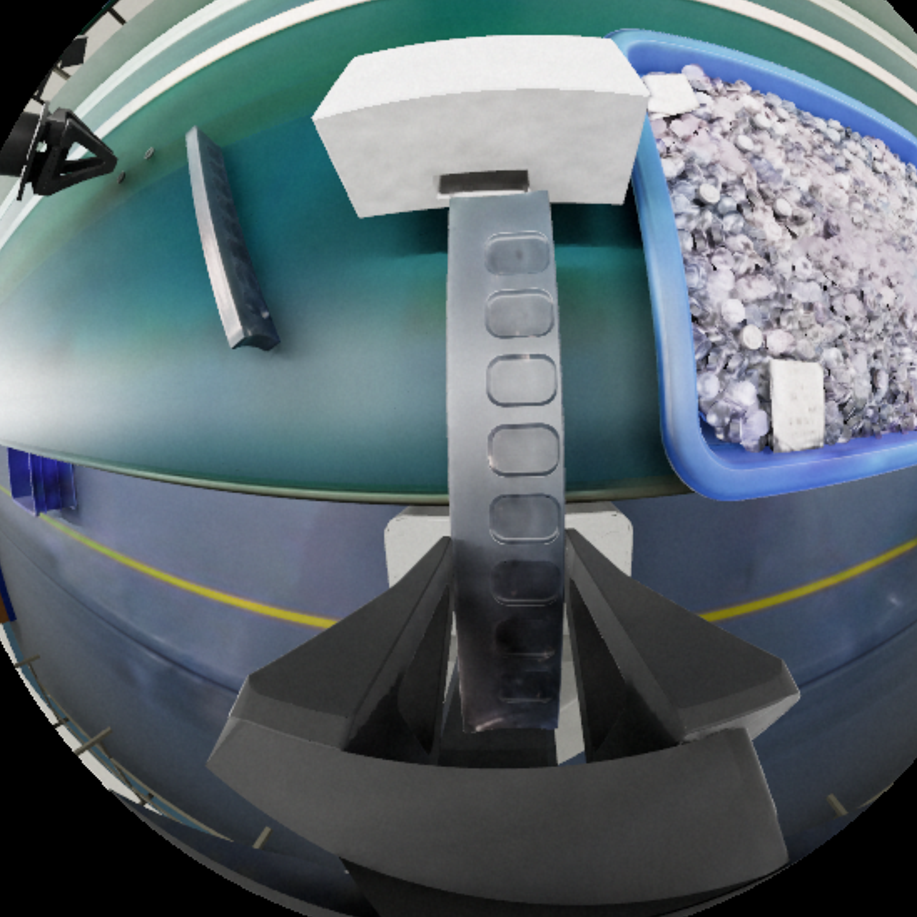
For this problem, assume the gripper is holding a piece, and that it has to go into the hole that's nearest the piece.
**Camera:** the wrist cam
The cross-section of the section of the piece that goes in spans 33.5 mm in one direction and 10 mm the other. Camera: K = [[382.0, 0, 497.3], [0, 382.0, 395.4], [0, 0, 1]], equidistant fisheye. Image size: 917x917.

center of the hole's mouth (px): [481, 183]
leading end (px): [499, 199]
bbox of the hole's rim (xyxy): [431, 169, 530, 199]
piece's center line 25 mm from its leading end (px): [501, 262]
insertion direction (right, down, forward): [-0.01, -0.95, 0.32]
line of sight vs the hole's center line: 39.7°
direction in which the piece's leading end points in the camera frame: [-0.02, -0.99, 0.10]
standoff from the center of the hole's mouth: 11.9 mm
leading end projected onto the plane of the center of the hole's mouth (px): [499, 179]
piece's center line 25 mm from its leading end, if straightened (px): [500, 253]

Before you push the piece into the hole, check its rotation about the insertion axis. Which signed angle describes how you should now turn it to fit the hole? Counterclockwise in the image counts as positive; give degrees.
-3.6°

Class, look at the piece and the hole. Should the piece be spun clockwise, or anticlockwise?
clockwise

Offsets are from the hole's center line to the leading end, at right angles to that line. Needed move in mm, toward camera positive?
-2.4 mm

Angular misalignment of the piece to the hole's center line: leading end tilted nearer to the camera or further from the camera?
nearer

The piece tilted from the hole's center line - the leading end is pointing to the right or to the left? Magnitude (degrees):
left, 1.2°
